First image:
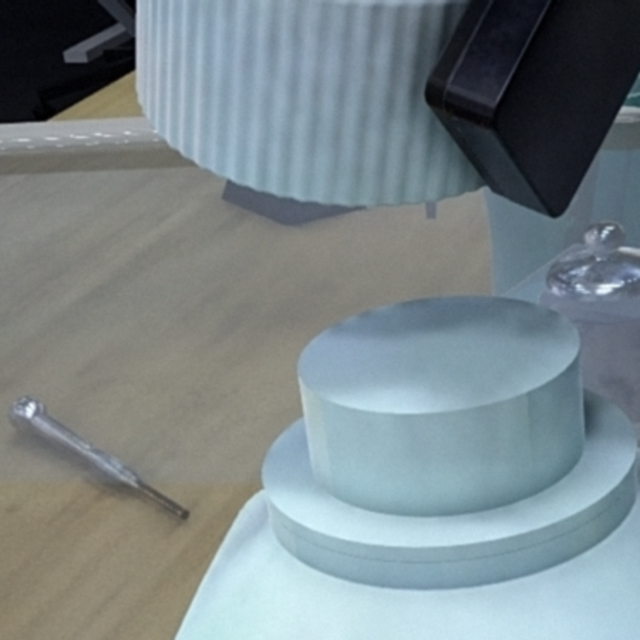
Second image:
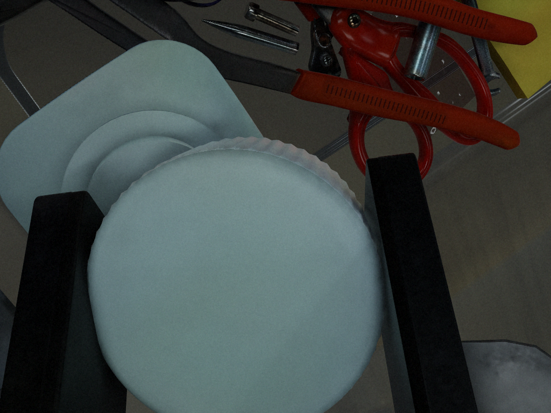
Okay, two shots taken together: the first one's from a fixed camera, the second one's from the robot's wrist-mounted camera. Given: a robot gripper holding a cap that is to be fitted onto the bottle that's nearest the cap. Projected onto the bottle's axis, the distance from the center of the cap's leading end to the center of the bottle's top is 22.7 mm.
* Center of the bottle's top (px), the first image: [437, 350]
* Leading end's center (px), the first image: [343, 95]
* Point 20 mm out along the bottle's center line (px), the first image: [418, 151]
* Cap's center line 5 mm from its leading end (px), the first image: [347, 48]
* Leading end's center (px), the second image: [249, 260]
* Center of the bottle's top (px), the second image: [158, 212]
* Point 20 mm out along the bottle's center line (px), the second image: [164, 238]
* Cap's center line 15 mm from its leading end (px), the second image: [237, 288]
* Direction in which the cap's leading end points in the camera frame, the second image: [0.07, -0.17, 0.98]
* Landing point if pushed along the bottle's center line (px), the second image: [227, 228]
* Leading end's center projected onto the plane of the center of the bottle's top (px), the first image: [369, 310]
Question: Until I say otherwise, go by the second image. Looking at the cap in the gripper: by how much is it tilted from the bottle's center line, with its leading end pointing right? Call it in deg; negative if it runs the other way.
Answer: +17.8
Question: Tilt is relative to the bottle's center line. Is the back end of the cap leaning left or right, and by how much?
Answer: Left, 17.8°
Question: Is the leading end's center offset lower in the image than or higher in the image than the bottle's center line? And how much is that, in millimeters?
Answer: 3.9 mm lower
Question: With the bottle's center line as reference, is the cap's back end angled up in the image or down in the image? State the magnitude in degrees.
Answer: 1.8° up
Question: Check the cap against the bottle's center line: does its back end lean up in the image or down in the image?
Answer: Up
